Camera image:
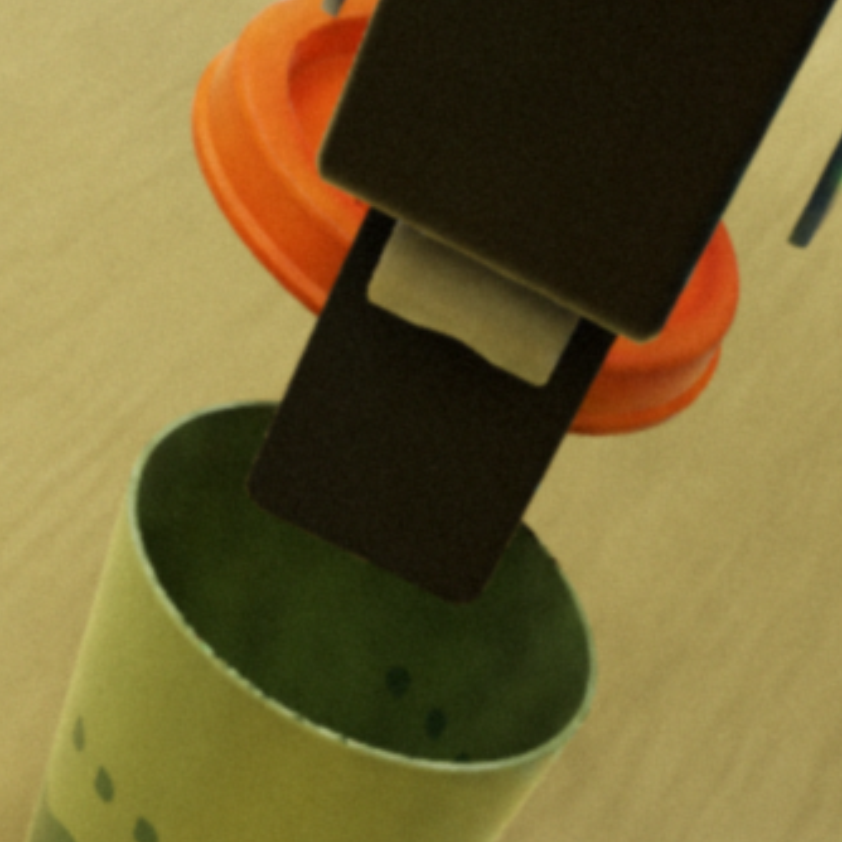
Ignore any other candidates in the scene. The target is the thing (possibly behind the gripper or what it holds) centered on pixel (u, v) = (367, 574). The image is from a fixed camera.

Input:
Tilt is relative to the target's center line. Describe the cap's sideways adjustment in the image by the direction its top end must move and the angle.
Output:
Left, 4°
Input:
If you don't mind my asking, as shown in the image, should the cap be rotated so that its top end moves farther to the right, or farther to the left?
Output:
Its top end should move 4° farther to the left.
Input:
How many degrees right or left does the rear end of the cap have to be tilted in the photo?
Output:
4° left.
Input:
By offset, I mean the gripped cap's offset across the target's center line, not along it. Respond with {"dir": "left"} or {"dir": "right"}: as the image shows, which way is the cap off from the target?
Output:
{"dir": "left"}
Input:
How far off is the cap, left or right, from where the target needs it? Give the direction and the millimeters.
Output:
8 mm left
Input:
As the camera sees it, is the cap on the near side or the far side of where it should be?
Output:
the far side
